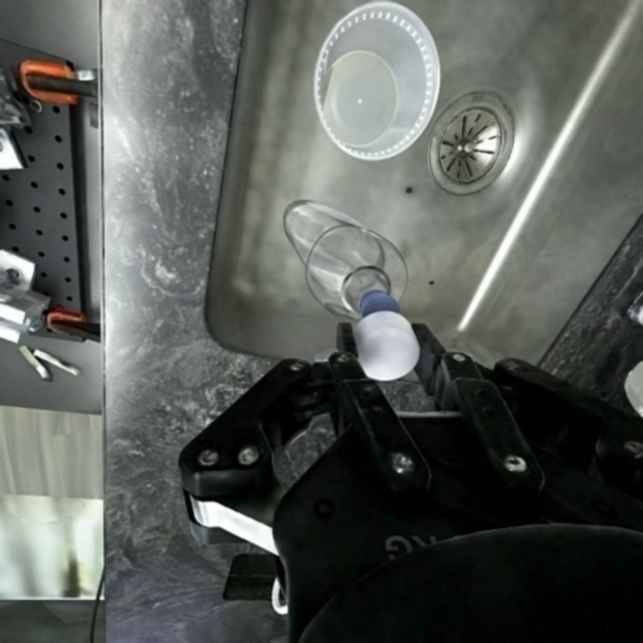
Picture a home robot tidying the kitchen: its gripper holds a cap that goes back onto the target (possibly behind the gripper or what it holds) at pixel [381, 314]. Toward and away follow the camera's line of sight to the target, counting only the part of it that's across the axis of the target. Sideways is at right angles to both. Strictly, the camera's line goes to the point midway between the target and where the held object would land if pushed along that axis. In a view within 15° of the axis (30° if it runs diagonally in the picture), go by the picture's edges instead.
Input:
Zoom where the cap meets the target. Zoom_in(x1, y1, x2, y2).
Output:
zoom_in(330, 260, 440, 370)
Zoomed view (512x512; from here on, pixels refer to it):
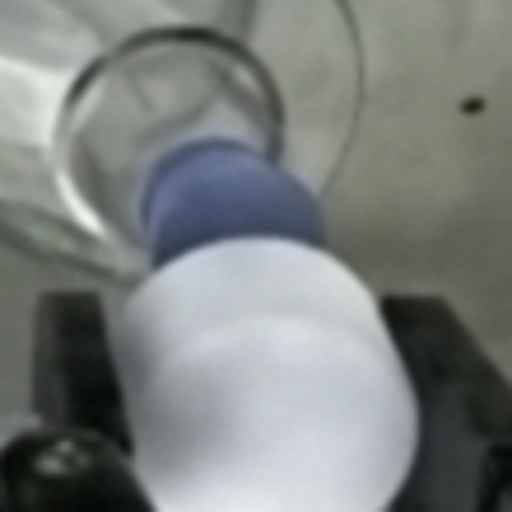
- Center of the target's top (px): (239, 251)
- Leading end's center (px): (243, 360)
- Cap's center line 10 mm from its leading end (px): (259, 409)
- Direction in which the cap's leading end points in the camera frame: [0.00, -0.49, 0.87]
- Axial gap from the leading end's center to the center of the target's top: 0.5 cm
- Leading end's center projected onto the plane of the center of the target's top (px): (231, 340)
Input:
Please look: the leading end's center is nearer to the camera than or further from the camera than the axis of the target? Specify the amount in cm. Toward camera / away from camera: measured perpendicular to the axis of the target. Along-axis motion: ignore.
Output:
Further, 1.0 cm
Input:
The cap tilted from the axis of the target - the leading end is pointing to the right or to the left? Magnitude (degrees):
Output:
Right, 6.4°
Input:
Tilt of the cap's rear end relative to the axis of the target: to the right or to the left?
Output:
Left
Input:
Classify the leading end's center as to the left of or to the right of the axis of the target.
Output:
Left
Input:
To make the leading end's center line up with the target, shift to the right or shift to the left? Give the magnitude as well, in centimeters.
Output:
Right, 0.6 cm
